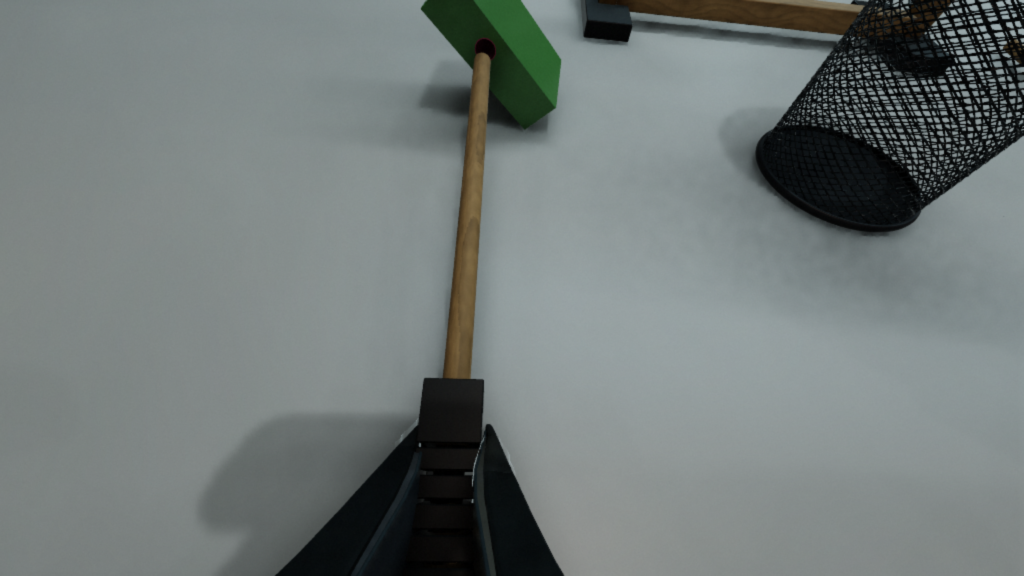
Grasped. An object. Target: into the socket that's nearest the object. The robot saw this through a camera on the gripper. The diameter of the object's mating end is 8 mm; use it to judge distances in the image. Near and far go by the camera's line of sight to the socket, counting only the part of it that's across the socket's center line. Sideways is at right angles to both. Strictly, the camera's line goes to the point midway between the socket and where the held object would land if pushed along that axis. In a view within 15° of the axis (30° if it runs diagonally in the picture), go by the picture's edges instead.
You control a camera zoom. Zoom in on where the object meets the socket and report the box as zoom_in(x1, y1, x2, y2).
zoom_in(420, 10, 520, 110)
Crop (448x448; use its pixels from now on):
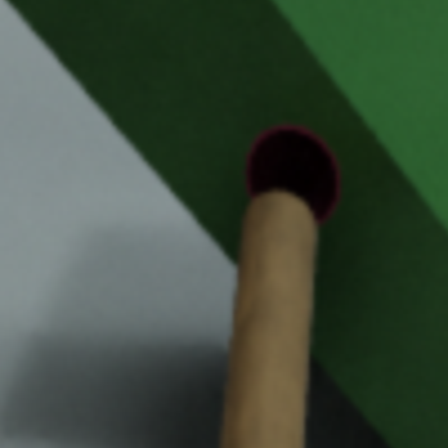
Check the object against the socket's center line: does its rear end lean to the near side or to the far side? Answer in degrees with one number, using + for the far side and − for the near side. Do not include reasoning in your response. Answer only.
2.6
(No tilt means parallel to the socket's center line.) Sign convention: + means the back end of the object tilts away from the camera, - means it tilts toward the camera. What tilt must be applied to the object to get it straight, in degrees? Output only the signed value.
-2.6
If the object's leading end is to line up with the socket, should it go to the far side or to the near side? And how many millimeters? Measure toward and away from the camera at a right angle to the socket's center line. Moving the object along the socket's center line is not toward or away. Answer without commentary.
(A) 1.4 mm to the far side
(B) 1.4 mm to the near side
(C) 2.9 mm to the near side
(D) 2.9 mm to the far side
C
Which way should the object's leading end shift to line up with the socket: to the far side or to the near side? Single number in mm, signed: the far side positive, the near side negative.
-2.9
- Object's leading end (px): (279, 222)
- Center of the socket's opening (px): (292, 179)
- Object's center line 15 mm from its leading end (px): (272, 309)
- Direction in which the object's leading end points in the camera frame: [0.01, -0.89, 0.46]
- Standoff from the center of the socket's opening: 3.5 mm
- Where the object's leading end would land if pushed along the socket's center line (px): (285, 206)
